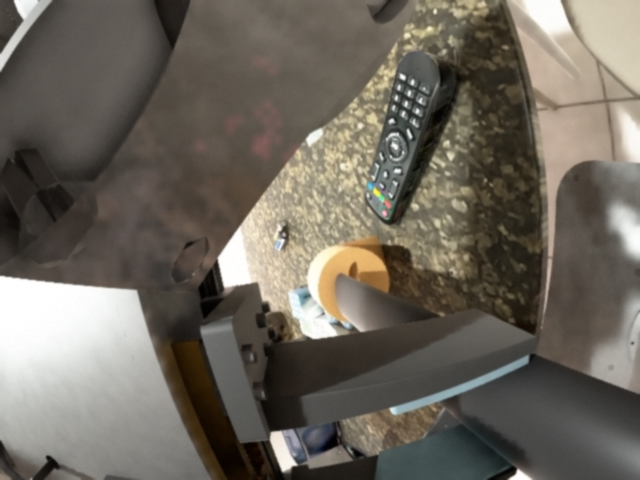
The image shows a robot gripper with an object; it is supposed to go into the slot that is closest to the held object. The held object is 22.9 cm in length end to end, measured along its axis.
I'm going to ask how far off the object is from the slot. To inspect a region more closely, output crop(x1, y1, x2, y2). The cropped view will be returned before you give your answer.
crop(290, 250, 400, 360)
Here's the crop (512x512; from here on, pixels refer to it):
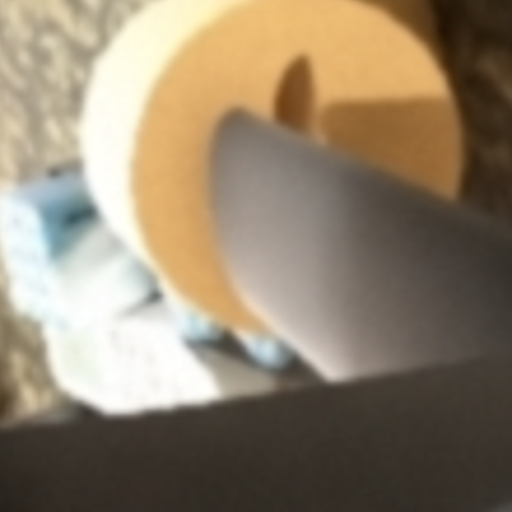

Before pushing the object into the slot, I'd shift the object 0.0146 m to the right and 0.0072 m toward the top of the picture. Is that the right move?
Yes. It's already straight, so go ahead.

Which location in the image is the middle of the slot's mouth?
[301, 166]

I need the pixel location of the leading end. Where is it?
[235, 218]

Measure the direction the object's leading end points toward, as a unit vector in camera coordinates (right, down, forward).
[-0.20, -0.02, 0.98]

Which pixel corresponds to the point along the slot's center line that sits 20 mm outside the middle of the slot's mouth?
[341, 187]

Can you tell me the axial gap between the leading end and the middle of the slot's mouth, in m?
0.0072

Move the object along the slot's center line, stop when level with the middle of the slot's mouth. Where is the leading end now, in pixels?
[223, 210]

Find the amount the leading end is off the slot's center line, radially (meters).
0.0163
